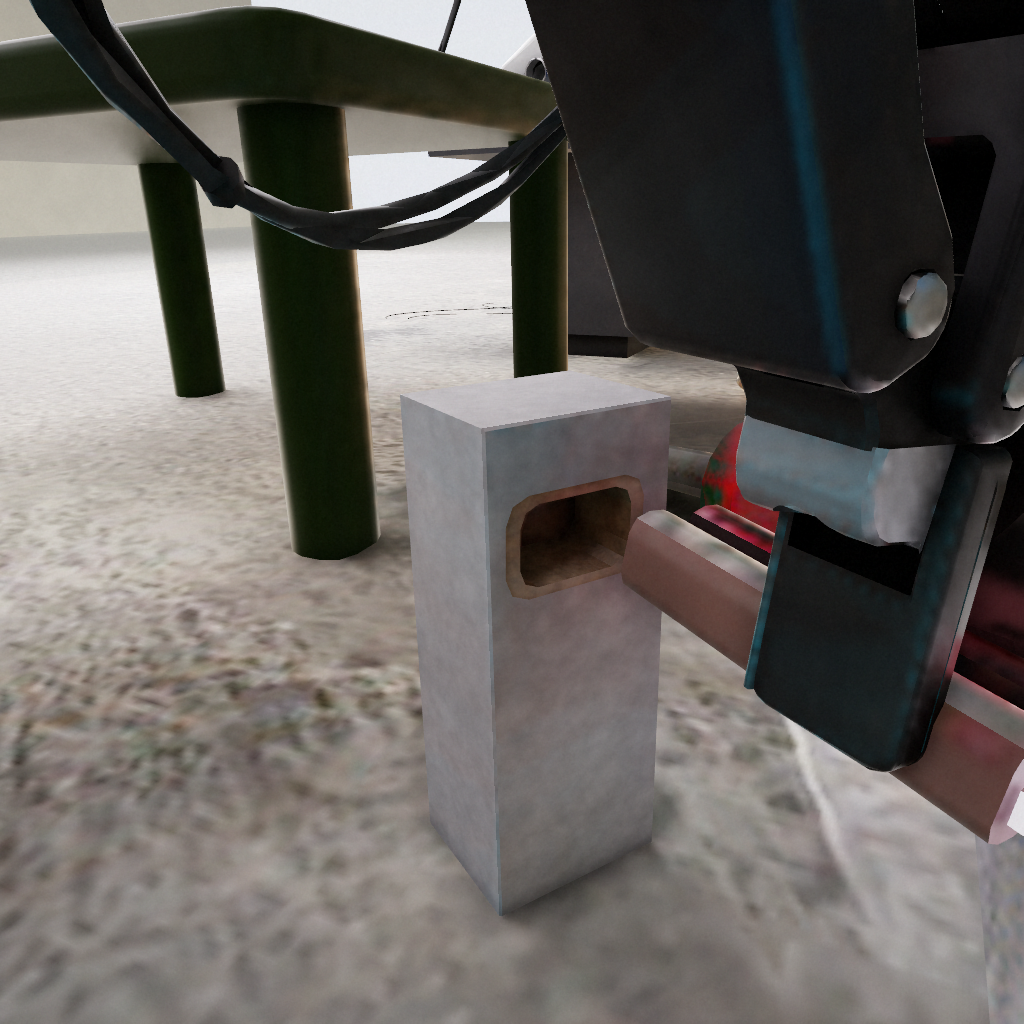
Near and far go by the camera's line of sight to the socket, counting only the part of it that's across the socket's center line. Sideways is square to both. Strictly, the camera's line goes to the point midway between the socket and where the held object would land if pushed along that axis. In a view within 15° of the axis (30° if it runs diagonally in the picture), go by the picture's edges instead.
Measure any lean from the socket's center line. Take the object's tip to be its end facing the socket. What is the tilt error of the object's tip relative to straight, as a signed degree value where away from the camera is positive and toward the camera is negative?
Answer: -2°
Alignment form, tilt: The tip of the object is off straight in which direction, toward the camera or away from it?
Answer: The tip is off straight by 2° toward the camera.
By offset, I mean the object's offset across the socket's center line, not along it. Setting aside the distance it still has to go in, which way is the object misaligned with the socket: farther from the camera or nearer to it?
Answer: Farther
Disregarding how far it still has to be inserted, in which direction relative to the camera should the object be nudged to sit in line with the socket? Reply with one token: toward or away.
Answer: toward
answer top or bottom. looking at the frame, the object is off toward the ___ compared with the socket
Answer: top
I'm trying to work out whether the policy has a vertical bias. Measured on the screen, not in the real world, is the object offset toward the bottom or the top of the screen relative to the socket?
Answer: Top
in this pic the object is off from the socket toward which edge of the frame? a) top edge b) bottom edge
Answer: a
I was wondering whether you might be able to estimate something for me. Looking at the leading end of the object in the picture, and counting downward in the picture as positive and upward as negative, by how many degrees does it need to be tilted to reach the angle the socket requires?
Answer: +4°
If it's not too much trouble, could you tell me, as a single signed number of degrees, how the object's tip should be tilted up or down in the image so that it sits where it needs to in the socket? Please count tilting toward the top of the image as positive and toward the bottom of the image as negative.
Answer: -4°
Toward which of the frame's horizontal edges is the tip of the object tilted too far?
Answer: Toward the top edge
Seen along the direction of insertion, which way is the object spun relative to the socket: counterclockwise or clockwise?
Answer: It's spun clockwise.
